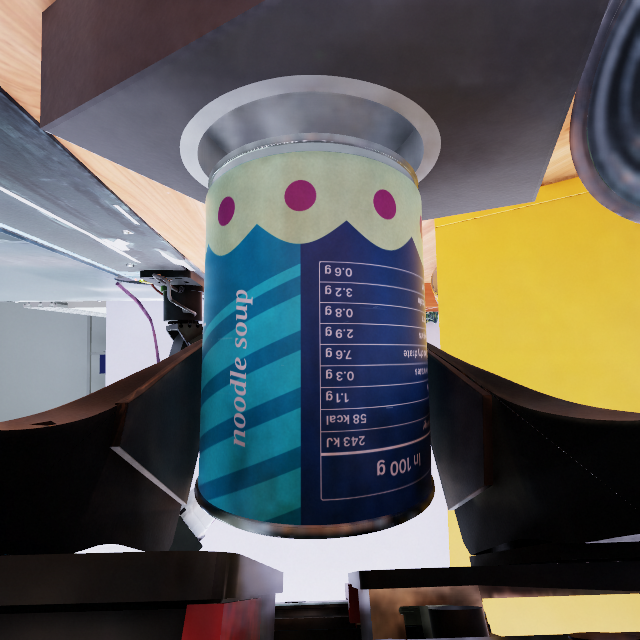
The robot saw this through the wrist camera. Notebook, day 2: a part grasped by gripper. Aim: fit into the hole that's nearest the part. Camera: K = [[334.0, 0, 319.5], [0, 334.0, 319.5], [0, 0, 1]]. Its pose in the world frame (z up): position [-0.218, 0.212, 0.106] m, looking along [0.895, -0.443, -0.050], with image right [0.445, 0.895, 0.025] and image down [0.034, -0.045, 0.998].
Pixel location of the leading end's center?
(313, 198)
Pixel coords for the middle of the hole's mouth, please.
(311, 170)
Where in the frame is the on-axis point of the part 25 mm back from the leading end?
(314, 256)
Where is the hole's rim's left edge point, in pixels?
(203, 172)
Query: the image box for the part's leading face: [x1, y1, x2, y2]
[208, 131, 418, 234]
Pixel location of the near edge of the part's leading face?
(312, 131)
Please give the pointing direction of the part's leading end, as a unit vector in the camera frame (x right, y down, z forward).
[0.00, -0.99, 0.10]
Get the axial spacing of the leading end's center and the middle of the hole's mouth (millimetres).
9
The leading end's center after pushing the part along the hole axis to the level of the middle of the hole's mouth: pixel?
(313, 176)
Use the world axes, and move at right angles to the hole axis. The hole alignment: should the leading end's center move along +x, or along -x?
-x
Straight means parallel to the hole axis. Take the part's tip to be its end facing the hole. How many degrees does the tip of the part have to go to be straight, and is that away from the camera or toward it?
3°, toward the camera
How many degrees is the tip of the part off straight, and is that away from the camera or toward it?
3°, away from the camera
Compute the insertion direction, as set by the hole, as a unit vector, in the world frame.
[0.00, 0.00, -1.00]
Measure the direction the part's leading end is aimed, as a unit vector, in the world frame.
[0.06, -0.01, -1.00]
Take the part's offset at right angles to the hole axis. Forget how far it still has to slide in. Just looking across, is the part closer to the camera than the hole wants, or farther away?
farther away
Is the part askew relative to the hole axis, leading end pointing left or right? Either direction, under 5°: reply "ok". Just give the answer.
ok
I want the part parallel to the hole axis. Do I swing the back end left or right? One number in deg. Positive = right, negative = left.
1
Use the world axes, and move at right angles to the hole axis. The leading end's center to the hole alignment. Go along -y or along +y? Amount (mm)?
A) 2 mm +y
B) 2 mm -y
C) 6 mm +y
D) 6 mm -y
A
